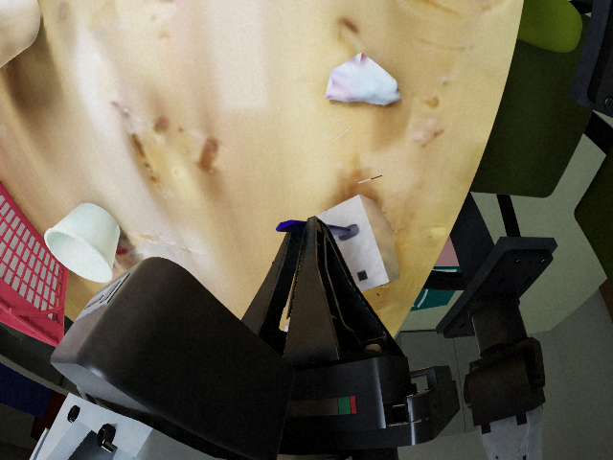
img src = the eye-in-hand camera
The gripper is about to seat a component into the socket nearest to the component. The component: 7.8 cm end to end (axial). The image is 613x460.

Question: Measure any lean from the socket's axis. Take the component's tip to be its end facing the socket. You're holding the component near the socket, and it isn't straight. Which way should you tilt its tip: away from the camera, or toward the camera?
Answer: toward

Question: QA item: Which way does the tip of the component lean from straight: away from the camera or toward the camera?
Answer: The tip leans 4° away from the camera.
